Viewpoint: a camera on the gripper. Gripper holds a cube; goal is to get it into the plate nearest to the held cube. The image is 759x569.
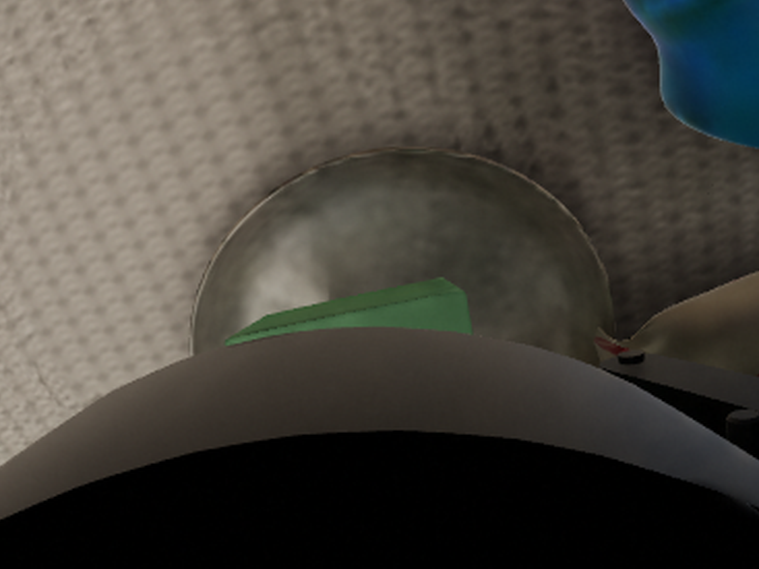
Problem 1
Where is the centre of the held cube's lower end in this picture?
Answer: [371, 382]
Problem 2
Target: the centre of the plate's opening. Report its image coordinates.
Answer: [407, 363]
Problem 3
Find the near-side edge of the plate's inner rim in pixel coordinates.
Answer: [386, 154]
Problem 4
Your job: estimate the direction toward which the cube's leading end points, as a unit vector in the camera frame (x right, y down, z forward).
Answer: [-0.10, -0.30, 0.95]
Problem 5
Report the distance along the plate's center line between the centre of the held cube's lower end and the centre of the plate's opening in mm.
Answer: 28 mm
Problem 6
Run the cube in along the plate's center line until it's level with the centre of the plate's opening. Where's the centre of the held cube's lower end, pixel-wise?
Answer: [367, 333]
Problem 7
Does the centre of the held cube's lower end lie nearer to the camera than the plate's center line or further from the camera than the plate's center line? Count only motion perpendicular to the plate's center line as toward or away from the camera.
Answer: Nearer
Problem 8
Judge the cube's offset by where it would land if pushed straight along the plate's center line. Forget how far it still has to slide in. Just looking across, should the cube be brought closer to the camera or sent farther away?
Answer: farther away
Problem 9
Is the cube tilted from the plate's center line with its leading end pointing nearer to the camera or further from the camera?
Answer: Further
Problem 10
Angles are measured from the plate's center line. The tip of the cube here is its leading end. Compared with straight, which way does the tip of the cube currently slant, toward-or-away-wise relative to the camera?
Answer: Away from the camera
